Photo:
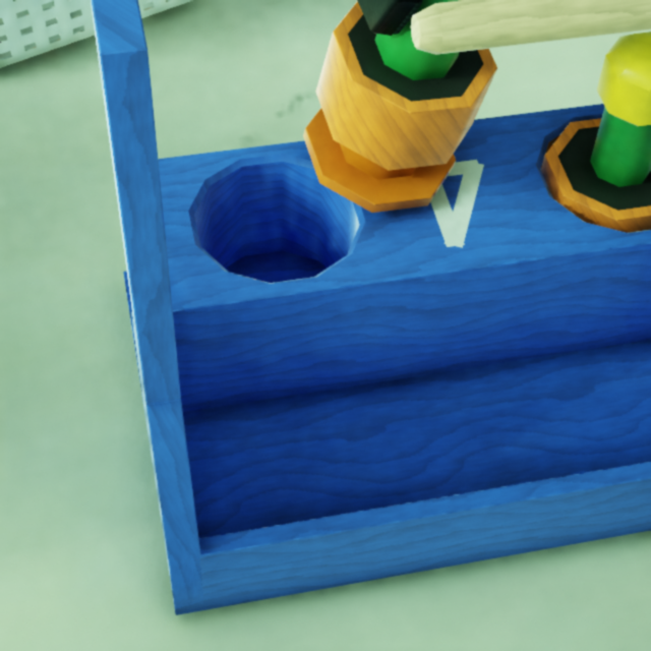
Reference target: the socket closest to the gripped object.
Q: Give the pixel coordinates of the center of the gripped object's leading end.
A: (378, 152)
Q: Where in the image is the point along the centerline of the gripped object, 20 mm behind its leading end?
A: (395, 105)
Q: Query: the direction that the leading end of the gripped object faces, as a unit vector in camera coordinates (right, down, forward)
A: [-0.20, 0.51, 0.84]
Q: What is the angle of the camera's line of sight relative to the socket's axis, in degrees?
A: 43
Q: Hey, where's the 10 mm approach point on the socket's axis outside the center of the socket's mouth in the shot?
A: (276, 190)
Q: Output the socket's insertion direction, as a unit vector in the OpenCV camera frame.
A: [-0.03, 0.62, 0.78]
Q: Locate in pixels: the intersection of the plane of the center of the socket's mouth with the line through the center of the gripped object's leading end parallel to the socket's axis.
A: (376, 166)
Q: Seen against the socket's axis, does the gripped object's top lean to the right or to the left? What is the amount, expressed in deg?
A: 10° right
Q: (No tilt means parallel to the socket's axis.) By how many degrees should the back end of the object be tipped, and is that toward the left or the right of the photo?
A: 10°, toward the left.
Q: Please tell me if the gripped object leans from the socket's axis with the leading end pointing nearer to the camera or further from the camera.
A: Further
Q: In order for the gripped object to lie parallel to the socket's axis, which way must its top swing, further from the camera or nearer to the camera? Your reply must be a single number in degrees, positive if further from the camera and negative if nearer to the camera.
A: 6
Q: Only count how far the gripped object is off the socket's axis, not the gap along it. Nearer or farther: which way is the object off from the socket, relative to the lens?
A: Farther
